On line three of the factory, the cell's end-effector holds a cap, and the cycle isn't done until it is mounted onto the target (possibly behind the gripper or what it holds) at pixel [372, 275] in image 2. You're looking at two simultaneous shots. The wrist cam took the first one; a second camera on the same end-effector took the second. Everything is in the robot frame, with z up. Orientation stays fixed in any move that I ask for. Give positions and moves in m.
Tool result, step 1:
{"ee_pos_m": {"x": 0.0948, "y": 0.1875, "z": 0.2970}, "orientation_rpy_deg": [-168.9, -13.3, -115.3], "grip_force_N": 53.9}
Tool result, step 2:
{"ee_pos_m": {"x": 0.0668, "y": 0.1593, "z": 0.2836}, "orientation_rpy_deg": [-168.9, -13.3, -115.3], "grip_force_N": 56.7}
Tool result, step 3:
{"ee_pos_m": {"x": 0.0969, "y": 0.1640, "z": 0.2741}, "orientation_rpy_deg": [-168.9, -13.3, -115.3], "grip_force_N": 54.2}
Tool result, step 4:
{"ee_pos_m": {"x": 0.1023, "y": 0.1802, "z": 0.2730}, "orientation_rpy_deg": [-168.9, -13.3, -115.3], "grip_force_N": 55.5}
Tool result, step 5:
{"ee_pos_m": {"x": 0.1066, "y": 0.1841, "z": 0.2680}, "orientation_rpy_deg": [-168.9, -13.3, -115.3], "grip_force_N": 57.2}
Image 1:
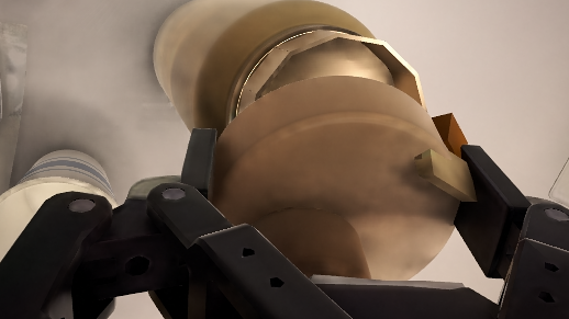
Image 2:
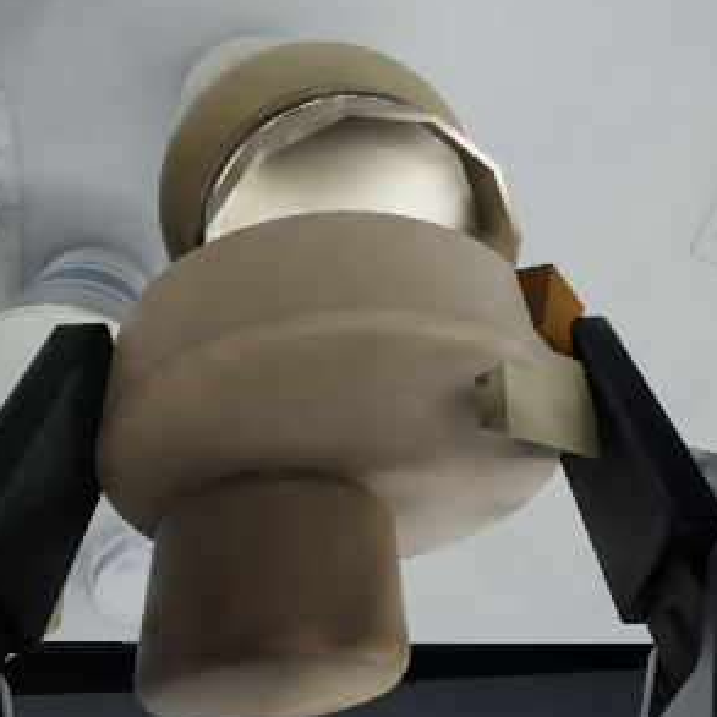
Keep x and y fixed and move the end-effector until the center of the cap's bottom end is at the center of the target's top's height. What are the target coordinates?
{"x": 0.1066, "y": 0.1841, "z": 0.2541}

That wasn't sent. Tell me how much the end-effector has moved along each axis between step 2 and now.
{"x": 0.0398, "y": 0.0248, "z": -0.0156}

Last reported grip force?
57.2 N
